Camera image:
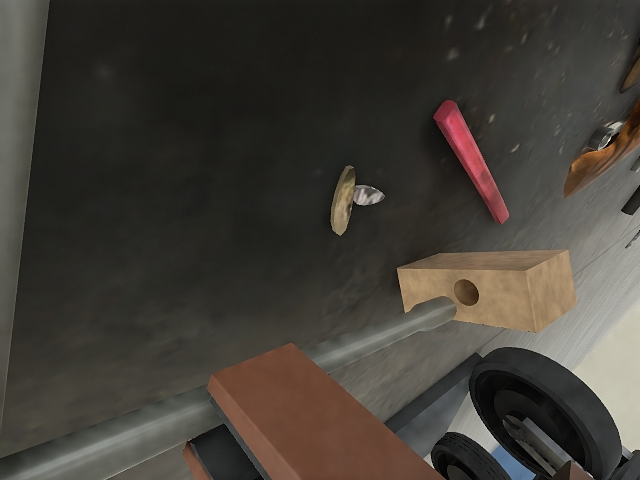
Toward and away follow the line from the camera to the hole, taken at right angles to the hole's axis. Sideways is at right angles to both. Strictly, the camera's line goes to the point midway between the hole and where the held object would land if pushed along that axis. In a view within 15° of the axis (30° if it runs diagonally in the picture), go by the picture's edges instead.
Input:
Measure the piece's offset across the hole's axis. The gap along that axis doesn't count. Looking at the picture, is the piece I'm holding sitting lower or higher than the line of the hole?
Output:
lower
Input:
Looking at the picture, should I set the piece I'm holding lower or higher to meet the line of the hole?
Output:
higher
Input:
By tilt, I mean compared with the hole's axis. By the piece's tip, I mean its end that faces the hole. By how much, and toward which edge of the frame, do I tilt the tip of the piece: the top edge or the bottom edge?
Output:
2° toward the top edge
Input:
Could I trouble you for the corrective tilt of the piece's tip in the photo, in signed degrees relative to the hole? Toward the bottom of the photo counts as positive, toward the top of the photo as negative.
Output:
-2°
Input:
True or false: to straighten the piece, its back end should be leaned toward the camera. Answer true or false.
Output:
false
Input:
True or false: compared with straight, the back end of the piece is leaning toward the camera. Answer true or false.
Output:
true
